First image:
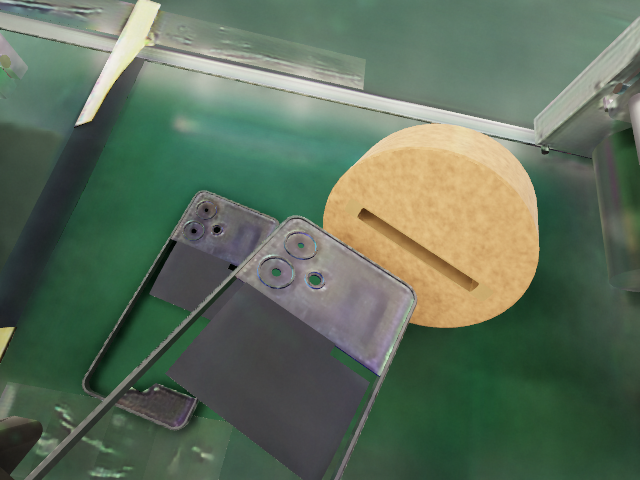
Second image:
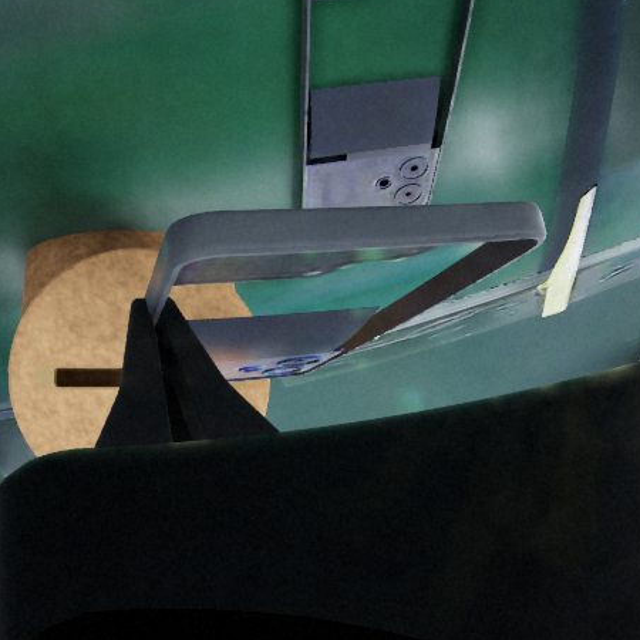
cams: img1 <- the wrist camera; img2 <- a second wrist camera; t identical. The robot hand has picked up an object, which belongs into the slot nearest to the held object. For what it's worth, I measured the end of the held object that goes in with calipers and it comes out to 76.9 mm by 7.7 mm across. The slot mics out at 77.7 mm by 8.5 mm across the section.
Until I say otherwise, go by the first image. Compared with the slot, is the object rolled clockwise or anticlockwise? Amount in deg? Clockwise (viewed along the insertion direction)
2.2 deg anticlockwise
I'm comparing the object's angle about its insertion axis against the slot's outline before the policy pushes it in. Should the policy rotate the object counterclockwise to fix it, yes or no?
No.
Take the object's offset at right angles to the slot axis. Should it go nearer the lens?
No
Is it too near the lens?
Yes
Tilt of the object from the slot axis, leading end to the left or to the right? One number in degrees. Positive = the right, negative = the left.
1.2
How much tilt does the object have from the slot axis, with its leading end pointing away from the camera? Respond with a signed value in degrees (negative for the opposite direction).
-8.6
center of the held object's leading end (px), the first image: (354, 253)
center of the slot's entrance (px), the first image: (416, 249)
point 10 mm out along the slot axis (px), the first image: (411, 259)
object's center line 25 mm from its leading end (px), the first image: (331, 286)
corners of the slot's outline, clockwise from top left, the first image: (362, 207), (480, 284), (470, 292), (356, 217)
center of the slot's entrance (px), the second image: (141, 377)
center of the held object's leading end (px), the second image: (216, 374)
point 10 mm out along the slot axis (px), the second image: (142, 377)
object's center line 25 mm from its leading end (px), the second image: (228, 363)
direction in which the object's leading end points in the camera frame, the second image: [-0.22, 0.46, 0.86]
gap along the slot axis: 32.9 mm
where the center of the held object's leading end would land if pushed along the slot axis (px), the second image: (202, 375)
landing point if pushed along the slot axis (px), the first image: (375, 222)
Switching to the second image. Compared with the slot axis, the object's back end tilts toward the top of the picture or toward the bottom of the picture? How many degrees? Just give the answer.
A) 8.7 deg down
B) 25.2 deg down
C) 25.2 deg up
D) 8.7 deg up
D
